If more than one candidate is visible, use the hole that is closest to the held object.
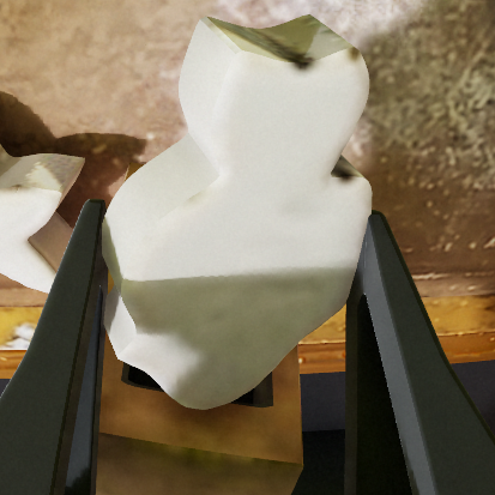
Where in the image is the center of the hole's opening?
(198, 366)

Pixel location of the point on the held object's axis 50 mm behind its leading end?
(246, 199)

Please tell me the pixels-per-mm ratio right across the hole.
4.3

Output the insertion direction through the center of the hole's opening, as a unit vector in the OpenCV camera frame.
[-0.21, 0.82, 0.53]

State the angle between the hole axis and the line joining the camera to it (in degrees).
44.1°

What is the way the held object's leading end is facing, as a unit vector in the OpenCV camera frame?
[-0.22, 0.81, 0.55]

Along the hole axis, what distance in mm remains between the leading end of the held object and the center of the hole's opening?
4.0 mm

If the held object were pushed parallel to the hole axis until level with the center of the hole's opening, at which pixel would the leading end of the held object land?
(195, 397)

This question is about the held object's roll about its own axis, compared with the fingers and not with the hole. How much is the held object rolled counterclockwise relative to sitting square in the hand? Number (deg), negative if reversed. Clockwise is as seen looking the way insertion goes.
19.5

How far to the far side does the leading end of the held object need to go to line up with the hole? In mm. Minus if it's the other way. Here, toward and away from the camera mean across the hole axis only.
9.6

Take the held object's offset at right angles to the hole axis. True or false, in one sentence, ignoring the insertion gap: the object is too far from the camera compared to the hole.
False, it is not too far from the camera.

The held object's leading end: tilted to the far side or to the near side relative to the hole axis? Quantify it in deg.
far side, 1.4°

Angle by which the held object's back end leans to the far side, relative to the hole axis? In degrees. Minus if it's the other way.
-1.4

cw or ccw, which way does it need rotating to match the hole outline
cw

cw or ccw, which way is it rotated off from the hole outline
ccw

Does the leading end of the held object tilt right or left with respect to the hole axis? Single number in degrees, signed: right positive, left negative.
-0.7

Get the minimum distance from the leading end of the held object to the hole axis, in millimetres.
9.6 mm
